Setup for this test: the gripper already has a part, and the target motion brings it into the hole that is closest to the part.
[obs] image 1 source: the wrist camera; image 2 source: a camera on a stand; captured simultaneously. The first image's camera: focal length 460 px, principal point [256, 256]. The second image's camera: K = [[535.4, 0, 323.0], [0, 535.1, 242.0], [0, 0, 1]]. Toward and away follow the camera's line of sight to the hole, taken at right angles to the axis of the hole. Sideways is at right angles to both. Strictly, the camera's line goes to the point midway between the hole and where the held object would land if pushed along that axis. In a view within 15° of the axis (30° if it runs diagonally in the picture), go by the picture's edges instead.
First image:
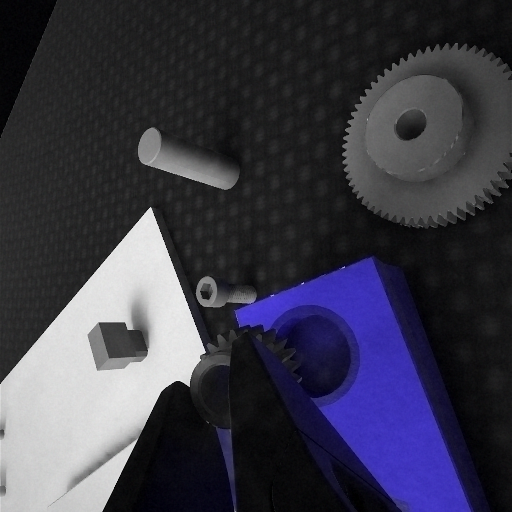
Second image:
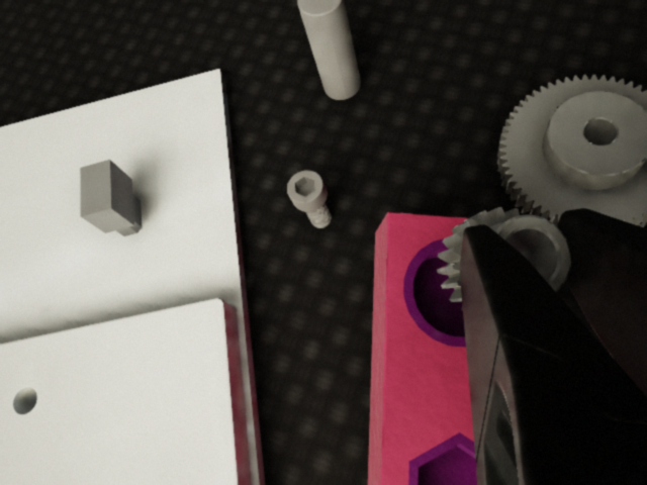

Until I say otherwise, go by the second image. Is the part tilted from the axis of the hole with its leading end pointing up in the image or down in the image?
Up
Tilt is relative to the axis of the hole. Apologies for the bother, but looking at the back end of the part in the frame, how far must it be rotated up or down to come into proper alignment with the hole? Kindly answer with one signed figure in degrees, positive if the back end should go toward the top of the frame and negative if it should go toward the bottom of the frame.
+7°
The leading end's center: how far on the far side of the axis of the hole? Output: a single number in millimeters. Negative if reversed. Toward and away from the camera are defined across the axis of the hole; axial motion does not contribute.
-3
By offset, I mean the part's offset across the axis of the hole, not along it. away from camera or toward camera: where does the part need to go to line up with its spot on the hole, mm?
away from camera, 3 mm
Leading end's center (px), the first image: [257, 370]
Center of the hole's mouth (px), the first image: [309, 355]
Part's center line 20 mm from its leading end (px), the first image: [223, 390]
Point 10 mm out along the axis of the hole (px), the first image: [299, 357]
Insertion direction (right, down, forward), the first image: [0.40, 0.13, 0.91]
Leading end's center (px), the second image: [486, 266]
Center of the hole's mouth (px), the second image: [458, 290]
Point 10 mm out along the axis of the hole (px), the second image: [470, 284]
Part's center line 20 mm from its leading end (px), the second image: [530, 256]
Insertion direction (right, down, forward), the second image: [-0.07, 0.26, 0.96]
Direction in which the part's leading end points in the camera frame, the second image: [-0.09, 0.14, 0.99]
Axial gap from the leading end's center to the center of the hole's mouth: 32 mm
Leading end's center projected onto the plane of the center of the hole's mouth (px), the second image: [444, 291]
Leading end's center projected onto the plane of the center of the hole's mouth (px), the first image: [298, 360]
